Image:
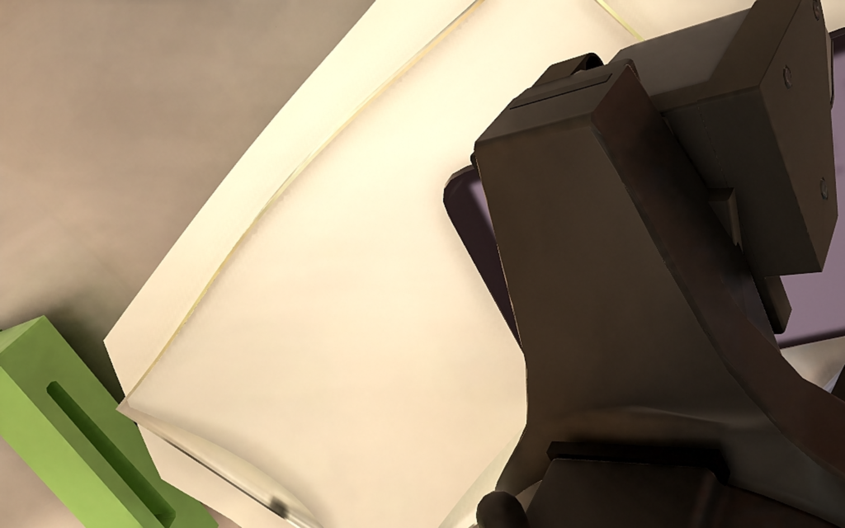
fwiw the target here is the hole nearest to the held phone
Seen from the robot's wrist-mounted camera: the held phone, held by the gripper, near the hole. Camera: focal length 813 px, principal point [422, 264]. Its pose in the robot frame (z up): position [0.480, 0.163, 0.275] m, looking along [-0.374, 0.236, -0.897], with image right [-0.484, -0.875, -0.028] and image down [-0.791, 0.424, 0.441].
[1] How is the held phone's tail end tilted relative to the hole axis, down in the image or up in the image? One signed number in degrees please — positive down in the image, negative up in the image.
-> -1

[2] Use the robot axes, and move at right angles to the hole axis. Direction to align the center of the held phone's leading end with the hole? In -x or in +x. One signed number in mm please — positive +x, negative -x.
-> -18.4

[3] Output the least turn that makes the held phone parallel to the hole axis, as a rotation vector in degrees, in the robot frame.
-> [-3, 0, 1]

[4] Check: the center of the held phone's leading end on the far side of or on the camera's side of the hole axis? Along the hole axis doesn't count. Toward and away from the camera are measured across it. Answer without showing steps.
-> Far side

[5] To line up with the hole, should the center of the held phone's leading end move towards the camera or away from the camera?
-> Towards

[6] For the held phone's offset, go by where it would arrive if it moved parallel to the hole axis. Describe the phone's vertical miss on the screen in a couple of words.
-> Too far up

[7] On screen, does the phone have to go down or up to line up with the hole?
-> Down

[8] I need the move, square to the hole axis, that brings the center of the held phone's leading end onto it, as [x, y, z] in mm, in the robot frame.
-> [-18.4, 4.5, 12.6]

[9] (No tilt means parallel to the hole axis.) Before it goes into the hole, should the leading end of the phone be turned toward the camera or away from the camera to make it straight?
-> away

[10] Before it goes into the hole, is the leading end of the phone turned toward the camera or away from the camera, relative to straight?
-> toward

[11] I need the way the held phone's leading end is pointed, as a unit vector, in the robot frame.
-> [0.02, 0.96, -0.28]
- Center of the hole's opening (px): [114, 455]
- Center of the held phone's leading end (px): [493, 292]
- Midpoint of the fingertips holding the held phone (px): [819, 198]
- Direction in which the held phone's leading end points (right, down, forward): [-0.84, 0.26, 0.47]
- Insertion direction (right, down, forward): [-0.81, 0.25, 0.52]
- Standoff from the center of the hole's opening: 175.7 mm
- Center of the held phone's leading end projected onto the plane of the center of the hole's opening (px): [106, 396]
